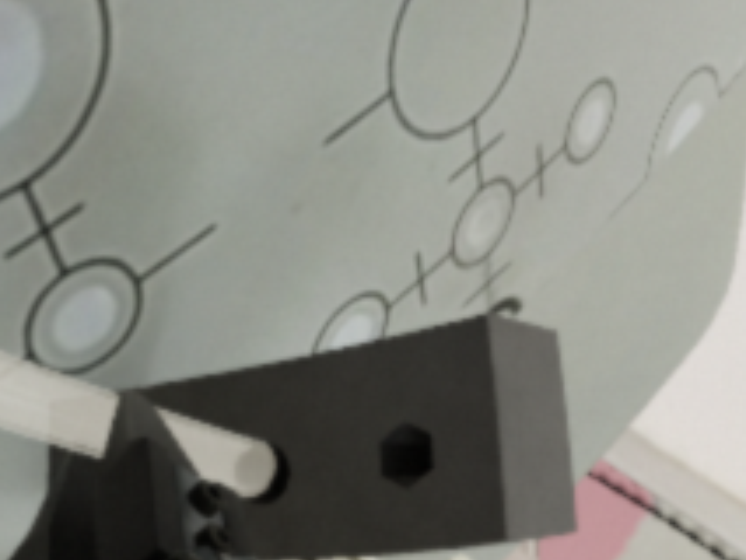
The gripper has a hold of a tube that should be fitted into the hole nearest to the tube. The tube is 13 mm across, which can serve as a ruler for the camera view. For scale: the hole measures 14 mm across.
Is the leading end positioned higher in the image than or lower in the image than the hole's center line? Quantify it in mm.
higher, 0.9 mm
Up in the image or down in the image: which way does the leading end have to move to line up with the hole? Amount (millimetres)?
down, 0.9 mm
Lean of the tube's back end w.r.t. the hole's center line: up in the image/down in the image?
up
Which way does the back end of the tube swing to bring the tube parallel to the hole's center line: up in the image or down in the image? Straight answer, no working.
down
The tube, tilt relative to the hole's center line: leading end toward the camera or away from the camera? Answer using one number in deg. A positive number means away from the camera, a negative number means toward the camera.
0
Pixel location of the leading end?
(251, 469)
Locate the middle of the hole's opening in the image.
(264, 473)
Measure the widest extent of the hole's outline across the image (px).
62 px
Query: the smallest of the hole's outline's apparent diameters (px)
49 px
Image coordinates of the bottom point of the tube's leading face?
(246, 497)
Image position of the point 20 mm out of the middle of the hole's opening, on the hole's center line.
(202, 470)
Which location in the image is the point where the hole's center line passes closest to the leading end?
(258, 473)
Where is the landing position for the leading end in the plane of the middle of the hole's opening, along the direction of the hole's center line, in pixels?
(257, 469)
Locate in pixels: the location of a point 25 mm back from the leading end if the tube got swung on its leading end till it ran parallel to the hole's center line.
(172, 463)
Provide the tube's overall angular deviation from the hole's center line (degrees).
8°
